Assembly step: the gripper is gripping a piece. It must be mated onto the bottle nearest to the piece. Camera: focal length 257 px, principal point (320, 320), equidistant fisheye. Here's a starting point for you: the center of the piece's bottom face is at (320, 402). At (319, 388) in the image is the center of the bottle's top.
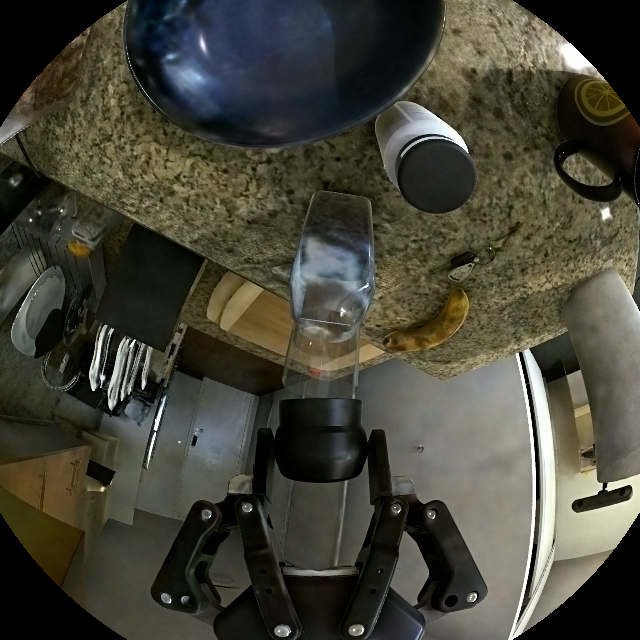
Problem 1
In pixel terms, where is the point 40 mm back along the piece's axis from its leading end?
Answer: (320, 471)
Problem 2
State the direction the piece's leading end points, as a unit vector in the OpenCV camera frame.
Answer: [0.00, -0.92, 0.39]
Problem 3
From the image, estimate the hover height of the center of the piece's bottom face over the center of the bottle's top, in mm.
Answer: 8 mm
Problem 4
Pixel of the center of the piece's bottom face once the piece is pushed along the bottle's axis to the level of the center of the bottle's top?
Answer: (322, 389)
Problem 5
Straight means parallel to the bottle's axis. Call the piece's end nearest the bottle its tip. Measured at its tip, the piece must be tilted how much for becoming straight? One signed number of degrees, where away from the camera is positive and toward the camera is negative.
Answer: +11°
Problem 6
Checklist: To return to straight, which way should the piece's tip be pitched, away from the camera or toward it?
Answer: The tip should be pitched 11° away from the camera.
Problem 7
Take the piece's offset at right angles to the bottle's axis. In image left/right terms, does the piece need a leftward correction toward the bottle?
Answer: Yes
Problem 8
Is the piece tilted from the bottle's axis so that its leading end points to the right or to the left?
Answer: Left
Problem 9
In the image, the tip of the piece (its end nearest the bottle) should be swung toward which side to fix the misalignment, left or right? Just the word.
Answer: right
